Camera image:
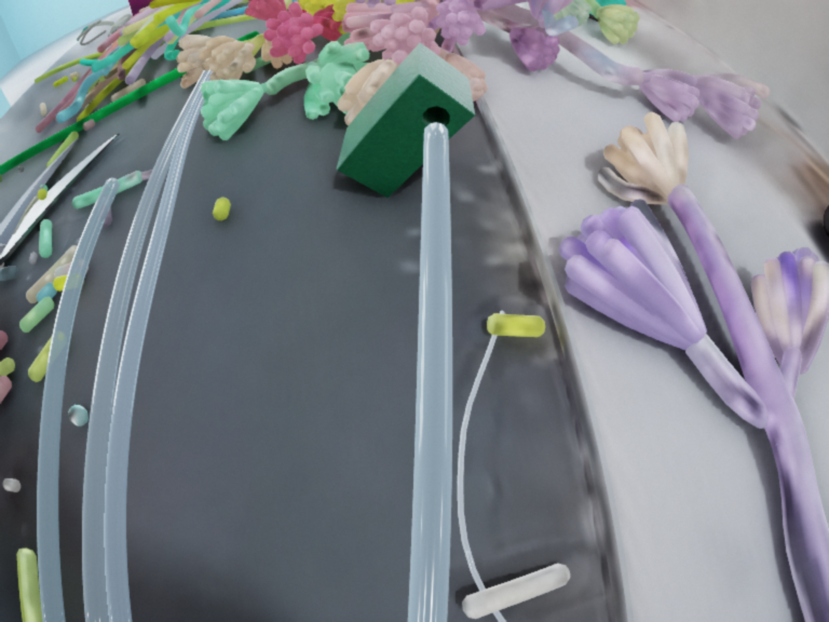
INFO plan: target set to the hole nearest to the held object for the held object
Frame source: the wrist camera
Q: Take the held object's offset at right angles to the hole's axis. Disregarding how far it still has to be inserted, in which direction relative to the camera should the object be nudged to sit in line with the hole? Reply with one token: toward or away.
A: toward

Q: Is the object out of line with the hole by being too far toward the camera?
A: No

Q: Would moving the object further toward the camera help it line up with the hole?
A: Yes

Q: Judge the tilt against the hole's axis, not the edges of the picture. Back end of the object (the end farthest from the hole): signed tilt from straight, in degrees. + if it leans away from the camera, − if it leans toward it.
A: 6°
